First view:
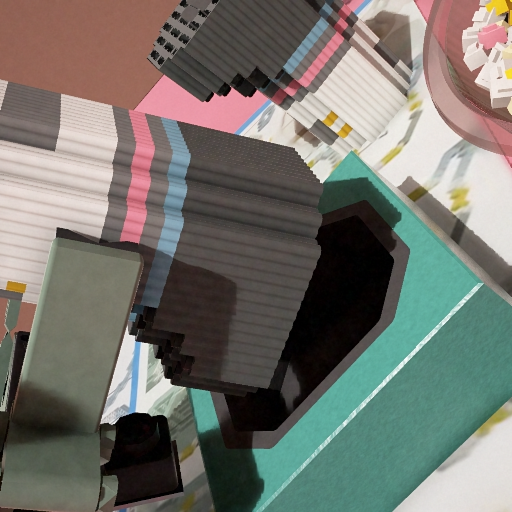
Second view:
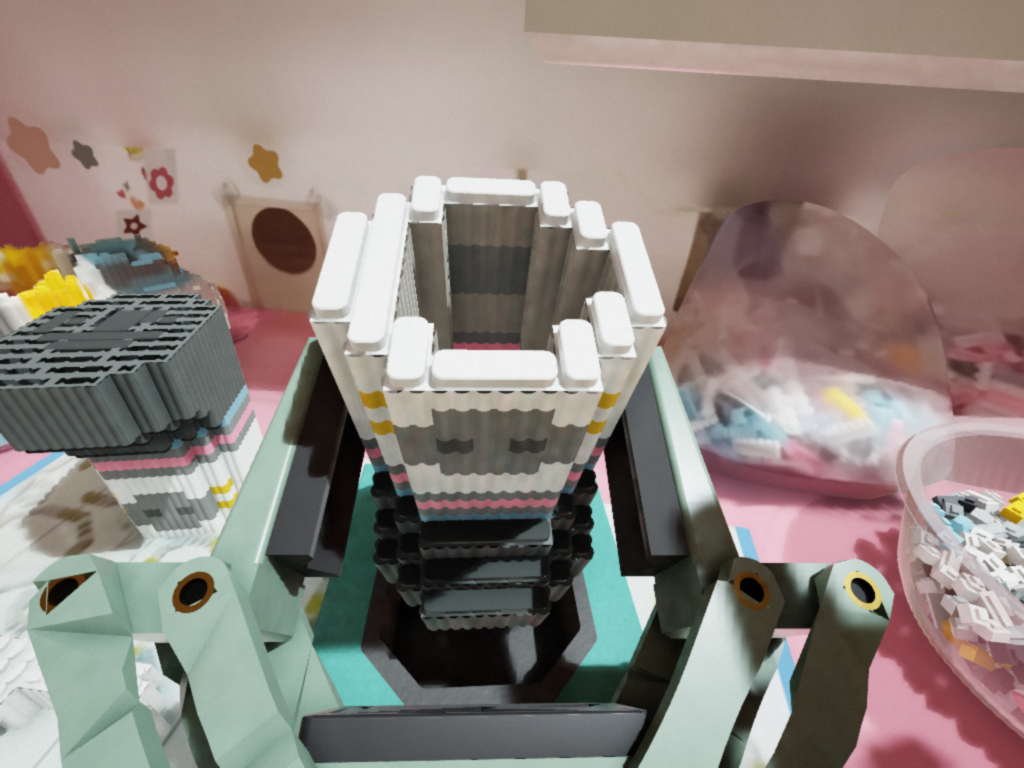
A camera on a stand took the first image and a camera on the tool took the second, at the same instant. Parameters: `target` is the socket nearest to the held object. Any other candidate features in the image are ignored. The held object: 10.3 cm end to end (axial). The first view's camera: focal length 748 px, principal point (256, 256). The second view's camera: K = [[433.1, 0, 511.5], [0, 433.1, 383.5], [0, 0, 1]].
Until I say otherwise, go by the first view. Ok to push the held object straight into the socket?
No. Tilt the held object's back end 21° toward the top of the picture and 7° toward the viewer, pivoting on its leading end. Shift the held object 8.3 mm toward the bottom of the picture and 3.2 mm away from the viewer. Then slide it straight in.
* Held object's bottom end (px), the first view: (268, 272)
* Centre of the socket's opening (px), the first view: (297, 320)
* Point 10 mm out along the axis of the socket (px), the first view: (276, 307)
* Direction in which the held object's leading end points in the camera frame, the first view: [0.93, 0.18, 0.33]
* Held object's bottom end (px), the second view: (484, 506)
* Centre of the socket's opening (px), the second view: (481, 564)
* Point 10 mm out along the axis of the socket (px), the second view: (481, 547)
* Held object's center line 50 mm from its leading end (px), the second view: (487, 445)
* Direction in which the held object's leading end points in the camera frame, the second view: [-0.07, 0.56, 0.83]
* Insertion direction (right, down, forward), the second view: [-0.06, 0.83, 0.55]
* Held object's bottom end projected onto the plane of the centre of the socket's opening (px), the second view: (482, 544)
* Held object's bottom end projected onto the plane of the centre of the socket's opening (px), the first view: (315, 303)
